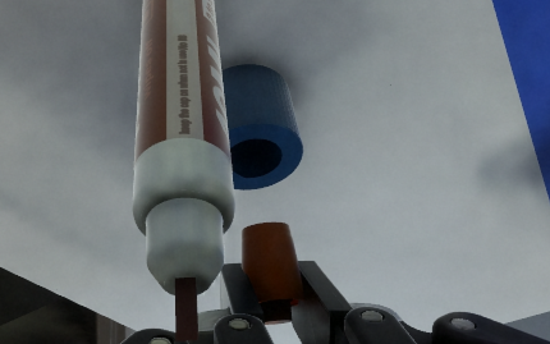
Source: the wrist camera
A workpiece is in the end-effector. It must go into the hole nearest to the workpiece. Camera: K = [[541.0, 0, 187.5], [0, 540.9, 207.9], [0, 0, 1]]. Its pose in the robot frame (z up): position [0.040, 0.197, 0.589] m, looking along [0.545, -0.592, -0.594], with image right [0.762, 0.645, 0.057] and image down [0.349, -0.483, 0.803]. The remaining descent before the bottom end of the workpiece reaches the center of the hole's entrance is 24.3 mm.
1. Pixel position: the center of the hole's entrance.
(252, 159)
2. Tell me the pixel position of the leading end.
(265, 229)
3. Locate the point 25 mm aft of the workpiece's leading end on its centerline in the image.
(275, 311)
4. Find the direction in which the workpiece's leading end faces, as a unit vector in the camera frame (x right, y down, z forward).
[-0.07, -0.94, 0.32]
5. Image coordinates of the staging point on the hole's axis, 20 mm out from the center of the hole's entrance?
(261, 208)
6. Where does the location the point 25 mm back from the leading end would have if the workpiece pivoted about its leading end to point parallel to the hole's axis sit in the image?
(278, 303)
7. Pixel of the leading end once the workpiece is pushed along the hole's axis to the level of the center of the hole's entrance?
(255, 168)
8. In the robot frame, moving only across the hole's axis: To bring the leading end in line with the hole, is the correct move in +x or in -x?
-x
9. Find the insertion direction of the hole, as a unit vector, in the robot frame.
[0.00, 0.00, -1.00]
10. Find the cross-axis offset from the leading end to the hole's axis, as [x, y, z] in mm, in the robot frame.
[-4.0, 2.9, 0.0]
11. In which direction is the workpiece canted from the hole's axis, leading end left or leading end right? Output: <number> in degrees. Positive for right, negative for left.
3
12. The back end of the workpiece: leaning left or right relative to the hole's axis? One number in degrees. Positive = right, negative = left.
-3
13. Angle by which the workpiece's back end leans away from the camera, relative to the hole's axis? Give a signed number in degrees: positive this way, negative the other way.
18
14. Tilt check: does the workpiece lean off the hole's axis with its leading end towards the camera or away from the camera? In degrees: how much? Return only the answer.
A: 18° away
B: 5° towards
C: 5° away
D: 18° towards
D
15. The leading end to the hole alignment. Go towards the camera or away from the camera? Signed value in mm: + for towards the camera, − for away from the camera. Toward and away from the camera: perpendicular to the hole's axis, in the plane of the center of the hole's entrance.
4.9
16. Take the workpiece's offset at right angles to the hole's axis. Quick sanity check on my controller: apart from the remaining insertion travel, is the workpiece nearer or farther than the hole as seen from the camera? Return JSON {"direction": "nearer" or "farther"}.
{"direction": "farther"}
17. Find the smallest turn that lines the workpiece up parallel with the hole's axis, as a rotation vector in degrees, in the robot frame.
[-13, -12, 0]
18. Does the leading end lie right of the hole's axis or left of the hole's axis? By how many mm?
Right, 0.2 mm
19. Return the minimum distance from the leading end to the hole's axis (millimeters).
4.9 mm
